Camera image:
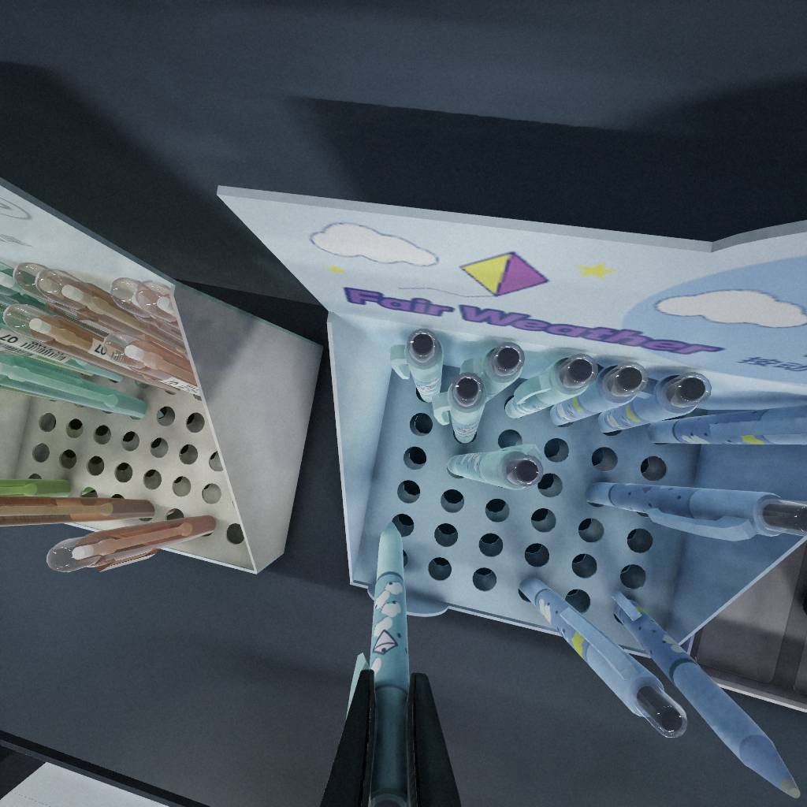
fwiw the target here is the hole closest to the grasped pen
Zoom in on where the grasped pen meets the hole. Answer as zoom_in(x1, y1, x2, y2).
zoom_in(340, 480, 440, 580)
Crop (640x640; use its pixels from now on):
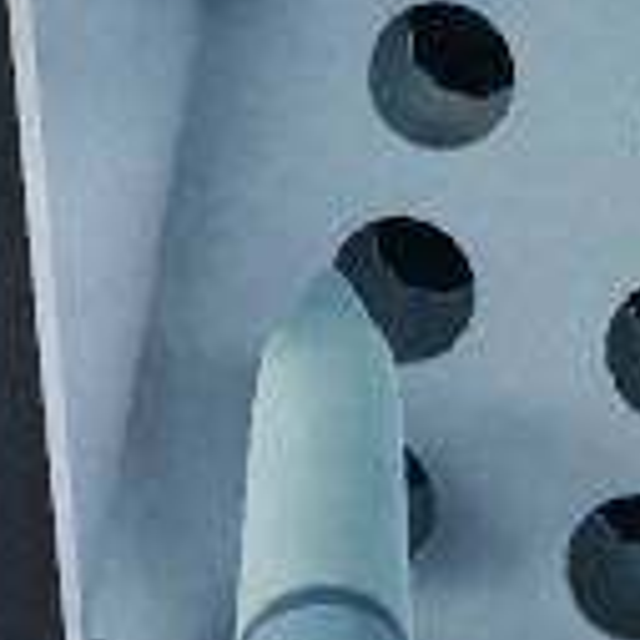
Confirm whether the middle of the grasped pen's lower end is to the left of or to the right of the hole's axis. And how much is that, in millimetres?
Left, 4 mm
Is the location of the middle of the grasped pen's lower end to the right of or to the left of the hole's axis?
Left
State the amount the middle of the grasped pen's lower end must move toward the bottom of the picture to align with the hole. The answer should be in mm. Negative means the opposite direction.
3
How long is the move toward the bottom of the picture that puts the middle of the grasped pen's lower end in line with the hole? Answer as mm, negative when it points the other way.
3
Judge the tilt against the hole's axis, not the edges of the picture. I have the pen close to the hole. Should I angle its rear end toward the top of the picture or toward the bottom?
Top
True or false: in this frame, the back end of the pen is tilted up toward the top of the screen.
False
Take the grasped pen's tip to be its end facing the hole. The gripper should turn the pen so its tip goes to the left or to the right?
So the tip goes to the right.
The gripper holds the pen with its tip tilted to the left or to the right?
The tip is tilted to the left.
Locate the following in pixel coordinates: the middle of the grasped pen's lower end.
(328, 281)
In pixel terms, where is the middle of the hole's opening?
(401, 290)
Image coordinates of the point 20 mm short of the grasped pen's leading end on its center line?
(326, 412)
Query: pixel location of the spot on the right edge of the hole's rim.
(476, 293)
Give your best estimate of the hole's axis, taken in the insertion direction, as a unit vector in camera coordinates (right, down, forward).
[0.16, 0.02, 0.99]
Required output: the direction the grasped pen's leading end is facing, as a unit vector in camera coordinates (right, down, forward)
[-0.02, -0.19, 0.98]
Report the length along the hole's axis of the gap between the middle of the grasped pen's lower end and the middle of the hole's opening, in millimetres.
11 mm
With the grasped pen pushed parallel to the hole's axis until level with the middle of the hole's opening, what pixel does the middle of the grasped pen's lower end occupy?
(354, 247)
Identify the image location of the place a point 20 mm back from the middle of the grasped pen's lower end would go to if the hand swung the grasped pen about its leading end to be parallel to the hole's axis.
(274, 352)
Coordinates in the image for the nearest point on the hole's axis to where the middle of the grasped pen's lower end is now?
(378, 326)
